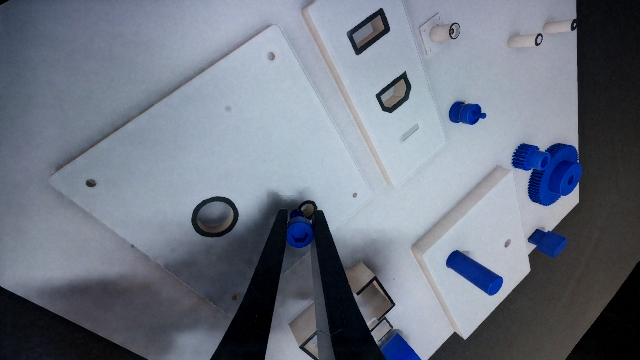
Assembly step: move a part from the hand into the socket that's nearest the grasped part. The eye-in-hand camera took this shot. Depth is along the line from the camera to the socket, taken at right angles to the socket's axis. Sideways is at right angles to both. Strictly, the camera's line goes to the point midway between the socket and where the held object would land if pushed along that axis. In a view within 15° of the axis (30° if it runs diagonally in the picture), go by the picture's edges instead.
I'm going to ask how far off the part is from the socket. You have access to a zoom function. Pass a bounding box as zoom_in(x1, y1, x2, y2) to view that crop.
zoom_in(230, 170, 330, 270)
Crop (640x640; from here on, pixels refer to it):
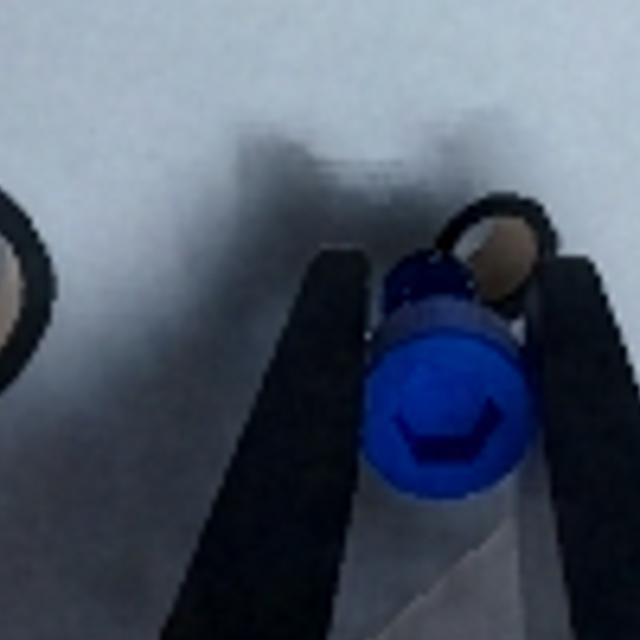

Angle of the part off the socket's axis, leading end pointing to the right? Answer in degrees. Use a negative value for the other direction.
9

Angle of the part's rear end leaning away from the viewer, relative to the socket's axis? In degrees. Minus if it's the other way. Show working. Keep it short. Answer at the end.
Leading end at x=428, y=294
20 mm back along its center line: x=437, y=374
If it were straight, that would be at x=525, y=403
The difference has a component of 70.1 px toward the viewer
At about 10.52 px/mm, that's 70.1 / 10.52 = 6.7 mm
Its rear end leans asin(6.7 / 20) = 20° that way, so its leading end points away from the viewer
Answer: -20

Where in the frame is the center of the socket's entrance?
x=495, y=261

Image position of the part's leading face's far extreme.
x=458, y=329

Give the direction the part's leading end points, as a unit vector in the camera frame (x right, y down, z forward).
[-0.11, -0.18, 0.98]

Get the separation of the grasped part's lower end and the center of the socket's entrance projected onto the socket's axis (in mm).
2.6 mm

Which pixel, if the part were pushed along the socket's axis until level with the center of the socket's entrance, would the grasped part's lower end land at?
x=417, y=281

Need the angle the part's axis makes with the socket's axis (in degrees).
22°
